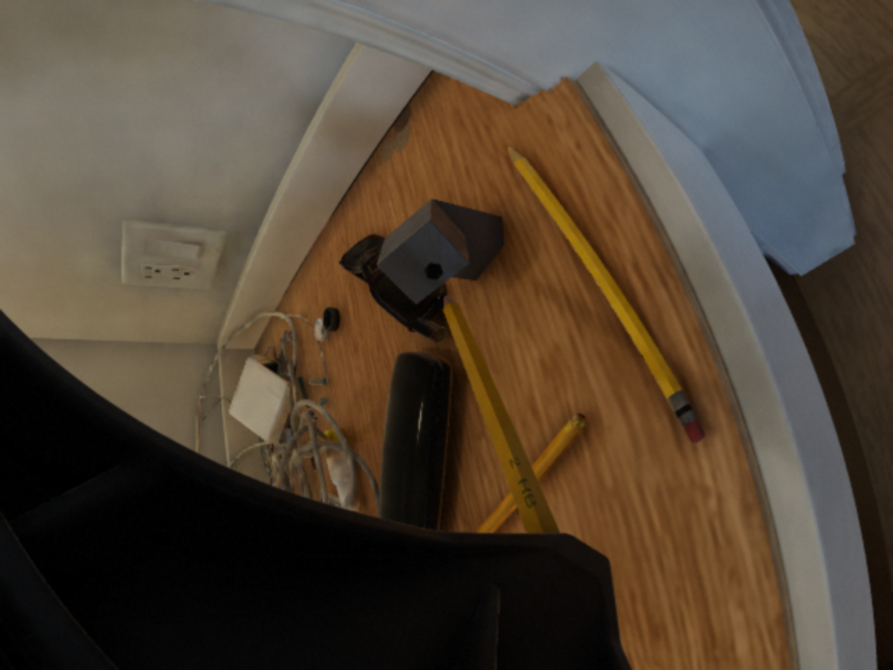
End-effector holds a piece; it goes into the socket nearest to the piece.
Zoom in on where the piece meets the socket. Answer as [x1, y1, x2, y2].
[380, 230, 520, 370]
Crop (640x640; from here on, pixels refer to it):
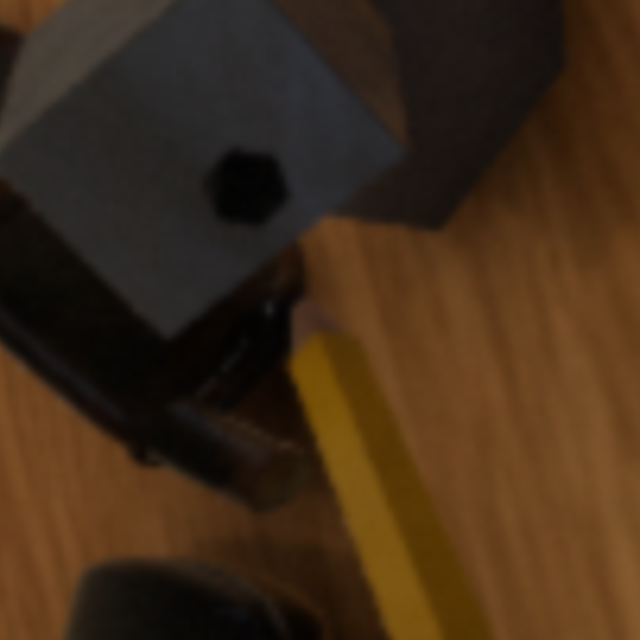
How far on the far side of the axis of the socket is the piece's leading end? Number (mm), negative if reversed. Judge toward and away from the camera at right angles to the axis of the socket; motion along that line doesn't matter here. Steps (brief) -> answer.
Leading end at (301, 300), socket at (245, 188)
Gap along the axis ≈ 7.2 mm
Pushed straight in, it lands at (300, 267)
Its miss has a component of 79.4 px away from the camera
Scale that way ≈ 9.42 px/mm
Offset = 79.4 / 9.42 = 8.4 mm
=> 8.4
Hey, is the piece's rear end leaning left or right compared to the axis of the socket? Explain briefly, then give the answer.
Leading end at (301, 300)
50 mm back along its center line: (415, 576)
If it were straight, that would be at (310, 608)
The difference has a component of 104.0 px right
At about 13.42 px/mm, that's 104.0 / 13.42 = 7.7 mm
Its rear end leans asin(7.7 / 50) = 9° that way, so its leading end points left
=> right
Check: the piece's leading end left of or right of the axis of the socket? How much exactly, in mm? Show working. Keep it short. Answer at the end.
Leading end at (301, 300), socket at (245, 188)
Gap along the axis ≈ 7.2 mm
Pushed straight in, it lands at (300, 267)
Its miss has a component of 54.8 px right
Scale that way ≈ 10.31 px/mm
Offset = 54.8 / 10.31 = 5.3 mm
=> right, 5.3 mm
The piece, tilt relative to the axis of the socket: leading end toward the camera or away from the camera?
away
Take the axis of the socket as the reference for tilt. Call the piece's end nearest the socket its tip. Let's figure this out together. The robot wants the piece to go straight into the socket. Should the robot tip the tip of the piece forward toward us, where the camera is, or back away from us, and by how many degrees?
Forward toward us, 3 degrees.
